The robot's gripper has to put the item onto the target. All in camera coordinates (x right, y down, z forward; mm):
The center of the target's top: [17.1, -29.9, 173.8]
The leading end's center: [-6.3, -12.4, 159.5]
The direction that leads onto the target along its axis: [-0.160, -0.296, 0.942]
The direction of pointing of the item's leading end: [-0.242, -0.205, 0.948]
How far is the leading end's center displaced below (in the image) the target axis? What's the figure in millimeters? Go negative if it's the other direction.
+12.5
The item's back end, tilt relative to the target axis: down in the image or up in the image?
Up
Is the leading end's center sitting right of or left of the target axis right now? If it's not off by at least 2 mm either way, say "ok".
Left
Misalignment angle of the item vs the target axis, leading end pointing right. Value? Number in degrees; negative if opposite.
-5
